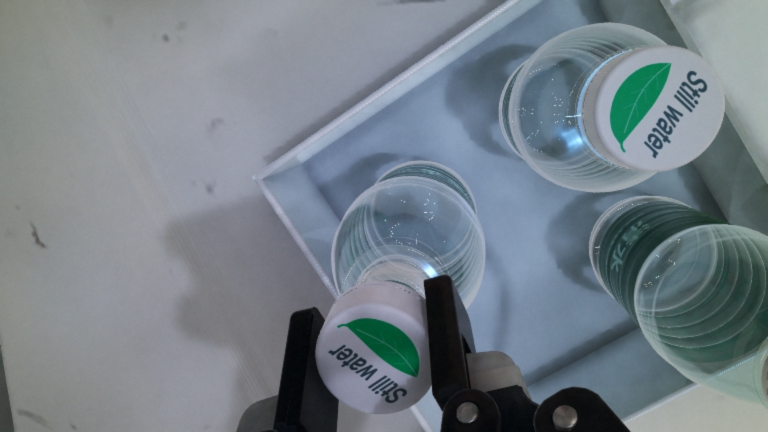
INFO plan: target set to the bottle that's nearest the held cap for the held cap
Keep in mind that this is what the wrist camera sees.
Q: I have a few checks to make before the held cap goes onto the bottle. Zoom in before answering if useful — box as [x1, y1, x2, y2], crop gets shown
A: [280, 230, 470, 420]
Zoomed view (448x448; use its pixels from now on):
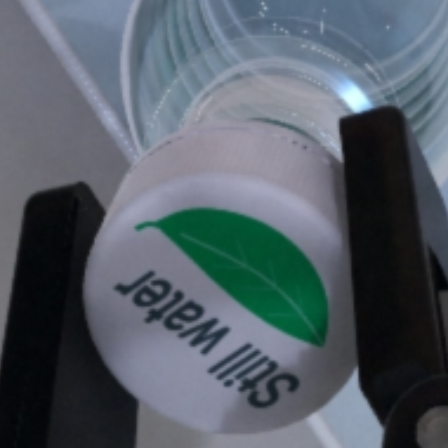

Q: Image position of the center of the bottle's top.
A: [259, 205]

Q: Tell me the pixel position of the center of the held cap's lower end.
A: [243, 247]

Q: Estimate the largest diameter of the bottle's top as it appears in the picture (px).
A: 210 px

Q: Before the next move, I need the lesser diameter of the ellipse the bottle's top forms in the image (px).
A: 197 px

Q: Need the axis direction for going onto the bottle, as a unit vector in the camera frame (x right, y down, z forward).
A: [0.11, -0.18, 0.98]

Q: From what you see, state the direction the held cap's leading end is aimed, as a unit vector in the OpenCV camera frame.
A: [0.14, -0.26, 0.96]

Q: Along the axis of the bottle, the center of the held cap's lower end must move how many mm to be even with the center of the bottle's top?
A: 4.4 mm

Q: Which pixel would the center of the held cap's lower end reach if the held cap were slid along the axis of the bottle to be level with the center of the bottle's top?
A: [247, 233]

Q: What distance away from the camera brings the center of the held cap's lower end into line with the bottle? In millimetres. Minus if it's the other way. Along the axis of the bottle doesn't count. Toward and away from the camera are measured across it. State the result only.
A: -3.9

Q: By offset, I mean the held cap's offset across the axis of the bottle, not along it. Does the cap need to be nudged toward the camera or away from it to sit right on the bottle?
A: Toward it

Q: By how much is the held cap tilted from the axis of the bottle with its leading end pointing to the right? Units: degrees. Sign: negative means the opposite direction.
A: 0

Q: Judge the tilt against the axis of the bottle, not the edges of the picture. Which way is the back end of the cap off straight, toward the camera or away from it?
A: Away from the camera, by 5°.

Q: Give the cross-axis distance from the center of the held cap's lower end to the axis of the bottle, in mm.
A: 3.9 mm
